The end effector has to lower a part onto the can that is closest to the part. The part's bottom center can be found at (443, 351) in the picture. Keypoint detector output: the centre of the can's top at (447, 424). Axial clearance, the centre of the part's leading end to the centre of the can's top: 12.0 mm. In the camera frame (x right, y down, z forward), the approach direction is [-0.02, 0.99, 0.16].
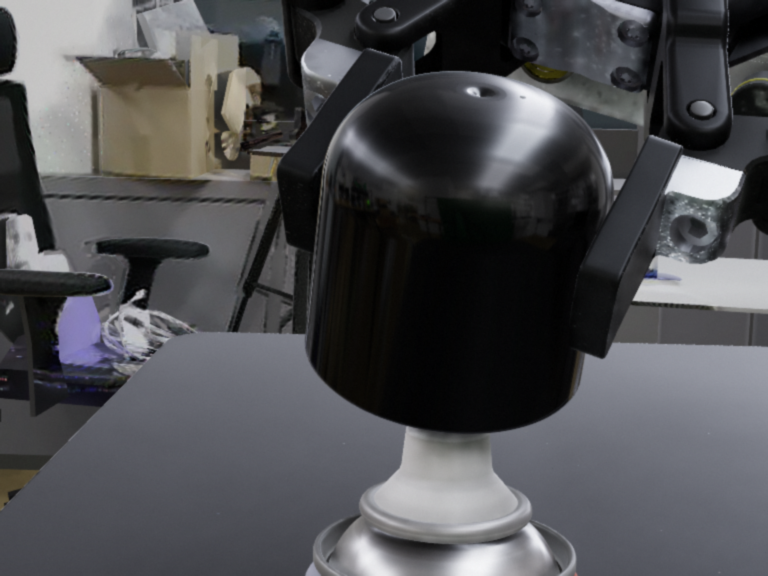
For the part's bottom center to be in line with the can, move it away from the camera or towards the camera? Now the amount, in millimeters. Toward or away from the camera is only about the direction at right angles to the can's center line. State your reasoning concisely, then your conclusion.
Bottom at (443, 351), can at (447, 424)
Gap along the axis ≈ 12.0 mm
Pushed straight on, it lands at (441, 411)
Its miss has a component of 12.9 px away from the camera
Scale that way ≈ 1.35 px/mm
Offset = 12.9 / 1.35 = 9.6 mm
Answer: 9.6 mm towards
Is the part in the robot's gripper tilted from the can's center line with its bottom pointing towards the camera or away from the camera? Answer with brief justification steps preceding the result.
If it were straight, the part would be seen about 78° from end-on
It's seen about 58° from end-on
Its top leans 78 - 58 = 20° towards the camera, so its bottom points away from the camera
Answer: away
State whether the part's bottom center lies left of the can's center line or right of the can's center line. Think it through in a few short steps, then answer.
Bottom at (443, 351), can at (447, 424)
Gap along the axis ≈ 12.0 mm
Pushed straight on, it lands at (441, 411)
Its miss has a component of 6.9 px left
Scale that way ≈ 5.26 px/mm
Offset = 6.9 / 5.26 = 1.3 mm
Answer: left
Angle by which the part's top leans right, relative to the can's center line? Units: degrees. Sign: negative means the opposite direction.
6
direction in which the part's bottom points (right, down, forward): [-0.10, 0.86, 0.50]
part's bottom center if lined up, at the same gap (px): (449, 361)
